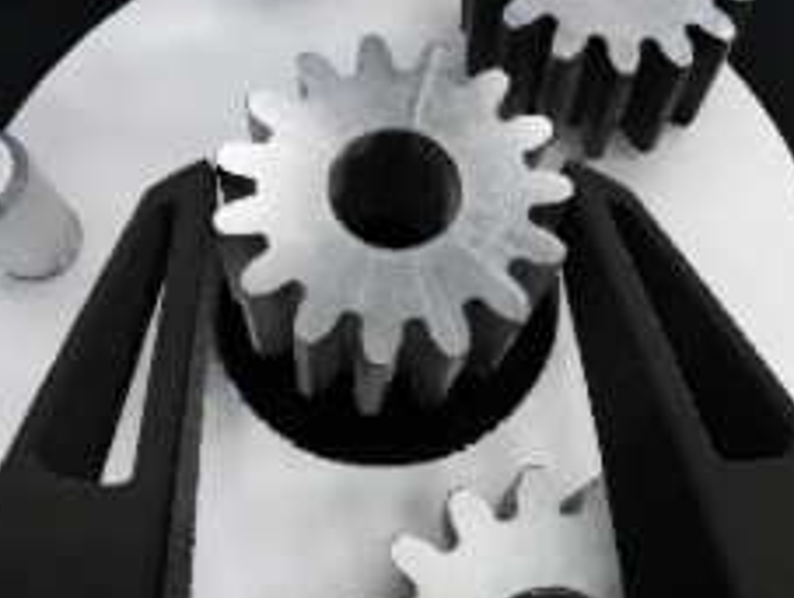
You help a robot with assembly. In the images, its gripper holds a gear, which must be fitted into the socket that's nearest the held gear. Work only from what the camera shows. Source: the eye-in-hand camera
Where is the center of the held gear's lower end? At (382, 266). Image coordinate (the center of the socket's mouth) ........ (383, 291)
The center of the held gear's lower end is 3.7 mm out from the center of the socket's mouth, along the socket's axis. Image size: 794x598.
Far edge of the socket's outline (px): (368, 135)
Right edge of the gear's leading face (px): (529, 255)
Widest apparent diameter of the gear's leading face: 299 px
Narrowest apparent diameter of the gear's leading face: 279 px
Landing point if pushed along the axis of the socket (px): (383, 274)
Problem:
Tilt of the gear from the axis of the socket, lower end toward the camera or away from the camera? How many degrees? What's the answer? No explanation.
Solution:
0°
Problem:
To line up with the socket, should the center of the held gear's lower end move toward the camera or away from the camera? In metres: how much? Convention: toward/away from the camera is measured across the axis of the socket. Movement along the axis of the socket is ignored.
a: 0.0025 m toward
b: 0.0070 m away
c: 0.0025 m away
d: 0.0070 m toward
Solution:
a
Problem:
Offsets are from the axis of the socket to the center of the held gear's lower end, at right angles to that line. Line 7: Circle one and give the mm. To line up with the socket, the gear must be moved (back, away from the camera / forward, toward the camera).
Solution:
Forward, toward the camera, 2.5 mm
